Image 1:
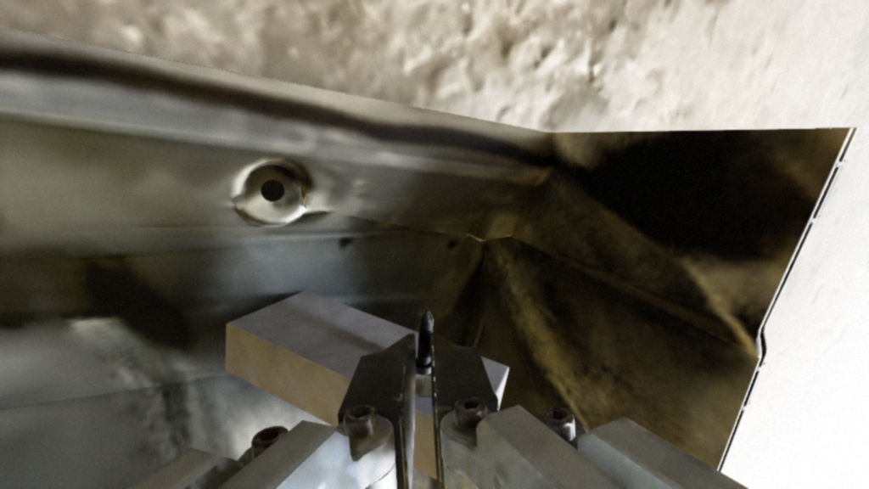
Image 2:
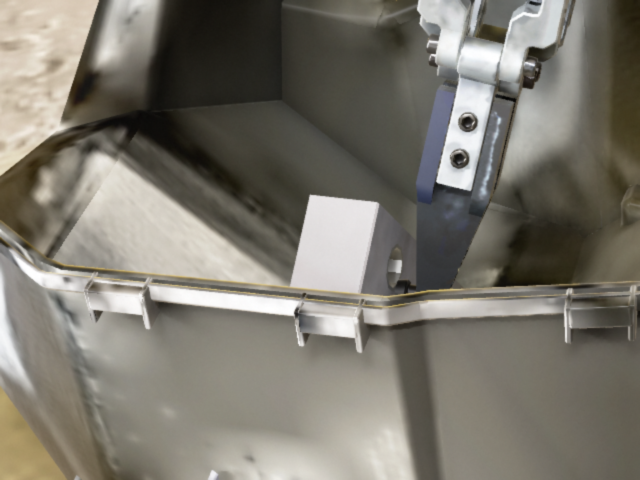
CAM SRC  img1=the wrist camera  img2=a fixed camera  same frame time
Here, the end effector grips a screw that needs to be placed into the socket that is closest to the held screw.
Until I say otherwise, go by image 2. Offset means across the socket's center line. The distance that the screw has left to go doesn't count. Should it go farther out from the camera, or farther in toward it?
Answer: Farther in toward the camera, 2 mm.
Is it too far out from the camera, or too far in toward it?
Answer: Too far out from the camera, 2 mm.
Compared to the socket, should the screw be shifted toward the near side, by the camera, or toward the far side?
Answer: Toward the near side, 2 mm.
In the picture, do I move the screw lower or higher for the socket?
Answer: Move it higher in the picture.
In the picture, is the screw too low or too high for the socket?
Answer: It's too low in the picture.
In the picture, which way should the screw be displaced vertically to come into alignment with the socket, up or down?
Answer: Up
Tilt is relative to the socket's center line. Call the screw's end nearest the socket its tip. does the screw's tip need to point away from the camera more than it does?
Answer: yes
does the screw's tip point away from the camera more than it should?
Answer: no
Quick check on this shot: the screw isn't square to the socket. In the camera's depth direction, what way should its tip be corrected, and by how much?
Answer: Away from the camera, 5°
